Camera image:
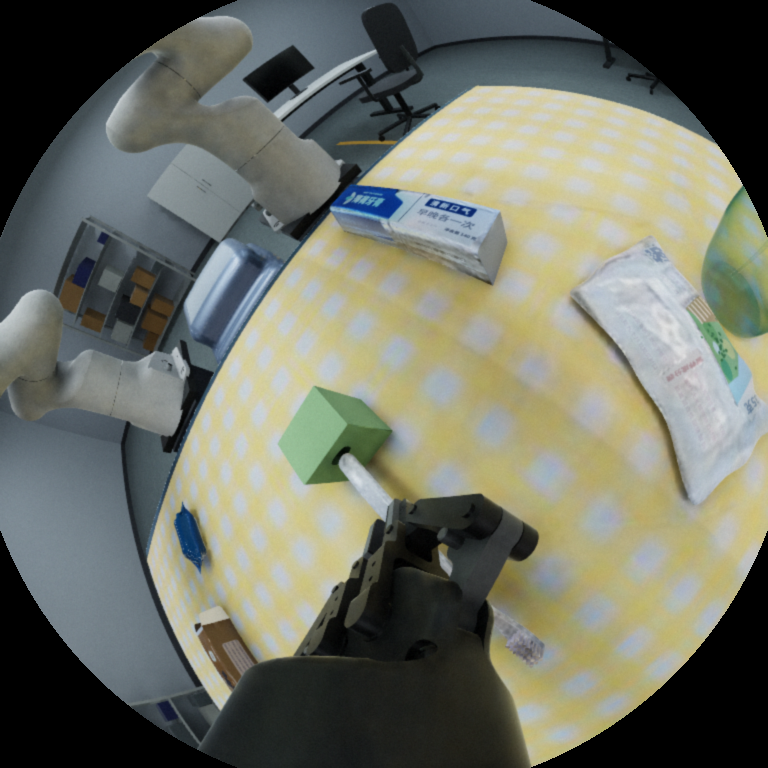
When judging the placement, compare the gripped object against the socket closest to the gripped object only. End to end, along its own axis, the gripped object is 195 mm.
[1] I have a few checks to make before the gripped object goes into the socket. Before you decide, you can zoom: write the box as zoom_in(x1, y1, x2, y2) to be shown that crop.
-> zoom_in(300, 420, 400, 520)
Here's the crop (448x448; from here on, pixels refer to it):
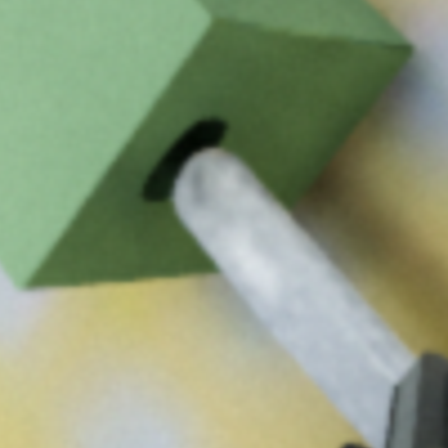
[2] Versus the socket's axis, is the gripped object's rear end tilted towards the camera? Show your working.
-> If it were straight, the gripped object would be seen about 63° from end-on
It's seen about 59° from end-on
Its rear end leans 63 - 59 = 4° towards the camera, so its leading end points away from the camera
Answer: Yes
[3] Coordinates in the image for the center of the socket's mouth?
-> (184, 160)
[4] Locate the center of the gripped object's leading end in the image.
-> (189, 162)
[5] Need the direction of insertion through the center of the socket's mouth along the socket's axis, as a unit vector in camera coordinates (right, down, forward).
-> [-0.64, -0.56, 0.53]
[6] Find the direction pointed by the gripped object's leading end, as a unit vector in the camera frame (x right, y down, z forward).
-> [-0.60, -0.54, 0.59]
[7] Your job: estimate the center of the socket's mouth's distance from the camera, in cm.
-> 21.4 cm
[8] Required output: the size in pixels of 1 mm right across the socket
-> 5.9
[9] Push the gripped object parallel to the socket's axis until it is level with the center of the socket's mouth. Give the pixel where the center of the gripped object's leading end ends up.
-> (186, 158)
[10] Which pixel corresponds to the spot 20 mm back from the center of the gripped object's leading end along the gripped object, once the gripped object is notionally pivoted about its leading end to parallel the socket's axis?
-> (261, 248)
